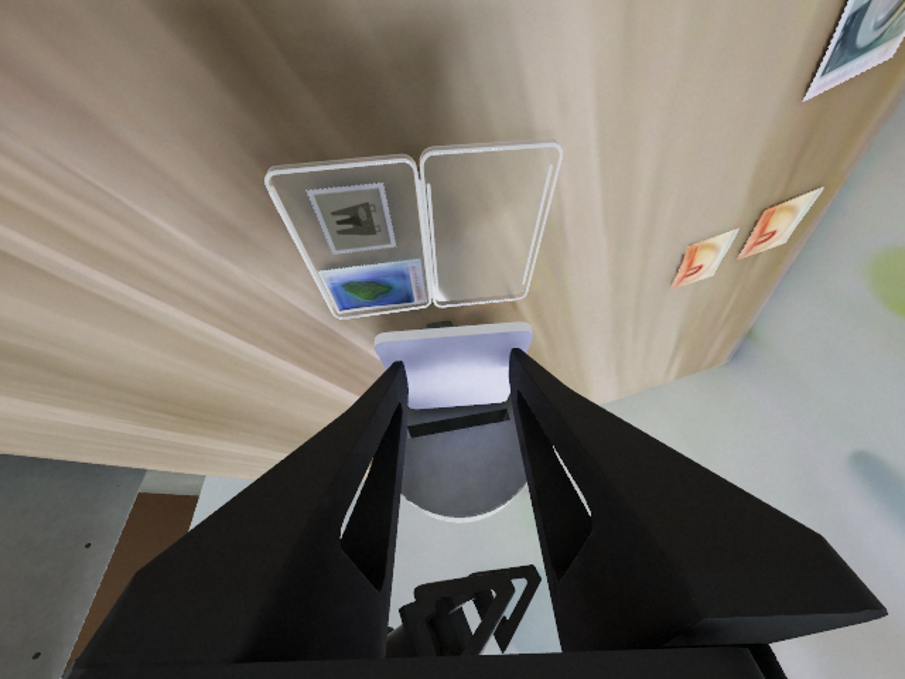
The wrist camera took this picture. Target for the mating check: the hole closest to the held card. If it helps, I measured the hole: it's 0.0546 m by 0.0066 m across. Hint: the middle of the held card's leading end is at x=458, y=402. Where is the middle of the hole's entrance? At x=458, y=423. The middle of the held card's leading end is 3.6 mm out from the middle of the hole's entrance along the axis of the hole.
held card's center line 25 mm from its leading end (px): x=456, y=387
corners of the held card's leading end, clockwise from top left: x=413, y=403, x=502, y=396, x=503, y=402, x=413, y=409
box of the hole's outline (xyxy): [406, 408, 510, 438]
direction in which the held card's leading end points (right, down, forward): [0.04, 0.48, 0.87]
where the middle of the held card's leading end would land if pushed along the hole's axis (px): x=458, y=405
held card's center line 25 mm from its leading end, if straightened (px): x=458, y=380
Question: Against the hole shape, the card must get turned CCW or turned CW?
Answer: CCW
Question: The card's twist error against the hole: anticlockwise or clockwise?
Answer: The twist error is clockwise.
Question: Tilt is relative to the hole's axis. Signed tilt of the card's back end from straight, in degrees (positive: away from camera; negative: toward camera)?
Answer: -8°
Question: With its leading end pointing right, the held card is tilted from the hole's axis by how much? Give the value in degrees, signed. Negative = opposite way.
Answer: 1
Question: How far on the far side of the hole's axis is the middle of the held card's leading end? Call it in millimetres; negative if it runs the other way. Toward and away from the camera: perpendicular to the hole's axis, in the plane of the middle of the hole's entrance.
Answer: 10
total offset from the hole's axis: 10 mm
